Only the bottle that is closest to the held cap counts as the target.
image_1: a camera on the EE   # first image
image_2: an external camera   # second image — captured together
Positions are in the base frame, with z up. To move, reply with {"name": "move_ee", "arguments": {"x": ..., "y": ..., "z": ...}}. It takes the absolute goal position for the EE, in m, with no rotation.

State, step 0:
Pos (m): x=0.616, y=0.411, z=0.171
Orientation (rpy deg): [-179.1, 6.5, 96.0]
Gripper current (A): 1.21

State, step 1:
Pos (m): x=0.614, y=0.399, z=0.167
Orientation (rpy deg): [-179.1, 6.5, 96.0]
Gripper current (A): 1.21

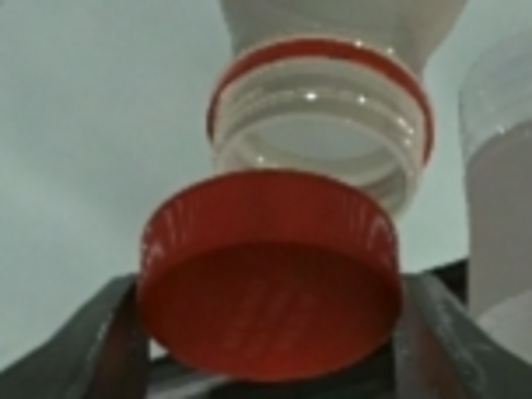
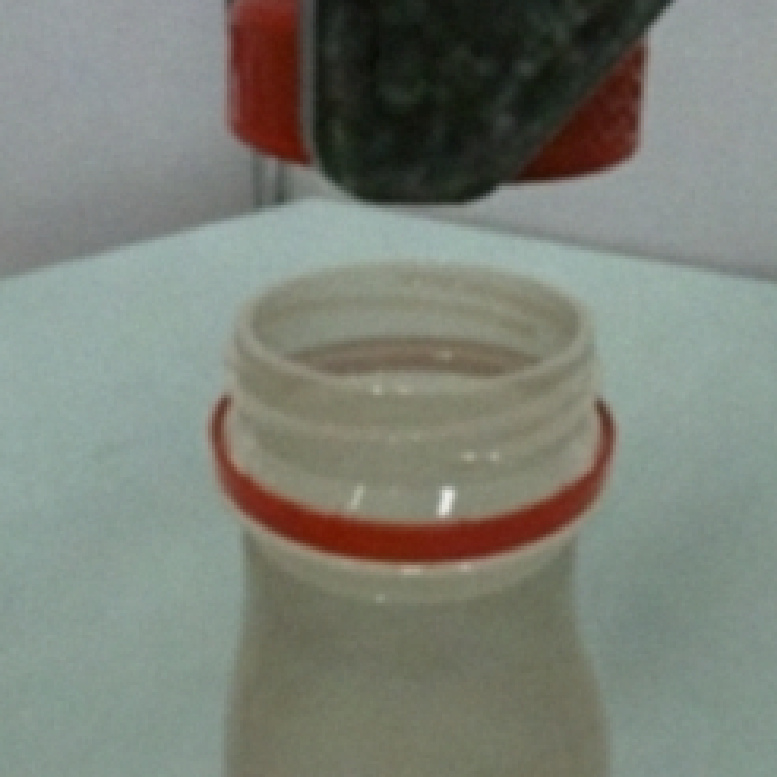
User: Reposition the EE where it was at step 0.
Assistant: {"name": "move_ee", "arguments": {"x": 0.616, "y": 0.411, "z": 0.171}}

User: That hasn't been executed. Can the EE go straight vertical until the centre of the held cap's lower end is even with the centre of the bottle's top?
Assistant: {"name": "move_ee", "arguments": {"x": 0.614, "y": 0.399, "z": 0.150}}
